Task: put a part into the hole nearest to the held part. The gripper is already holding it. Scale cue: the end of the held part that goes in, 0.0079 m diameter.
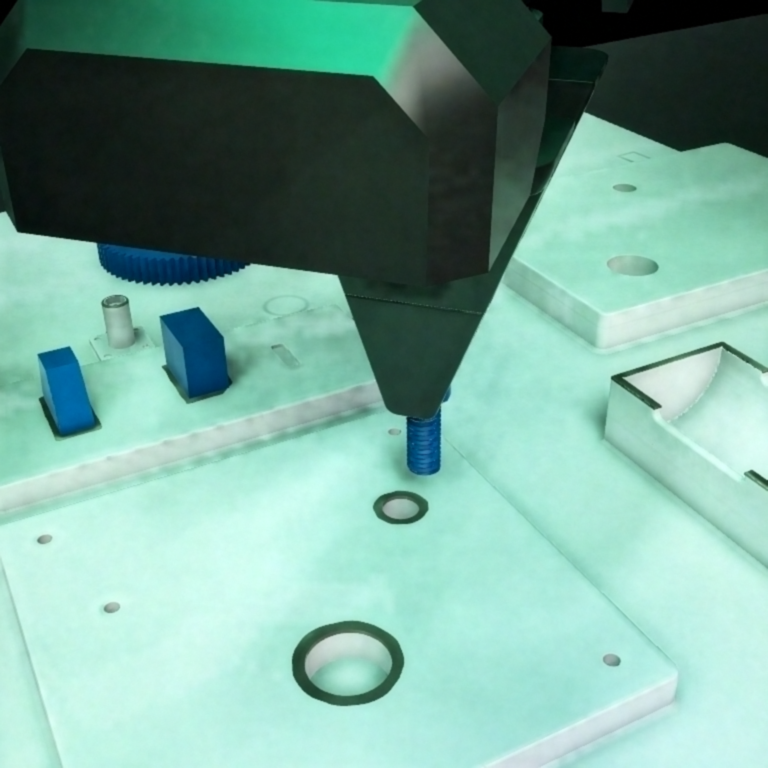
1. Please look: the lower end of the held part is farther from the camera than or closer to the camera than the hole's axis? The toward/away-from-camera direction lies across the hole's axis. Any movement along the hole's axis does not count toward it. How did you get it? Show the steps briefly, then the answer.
Leading end at (423, 466), hole at (400, 507)
Gap along the axis ≈ 8.1 mm
Pushed straight in, it lands at (423, 493)
Its miss has a component of 14.0 px farther from the camera
Scale that way ≈ 2.61 px/mm
Offset = 14.0 / 2.61 = 5.4 mm
So: farther
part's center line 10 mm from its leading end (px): (423, 430)
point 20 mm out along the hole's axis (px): (400, 437)
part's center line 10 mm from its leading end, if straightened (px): (423, 431)
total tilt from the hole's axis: 1°
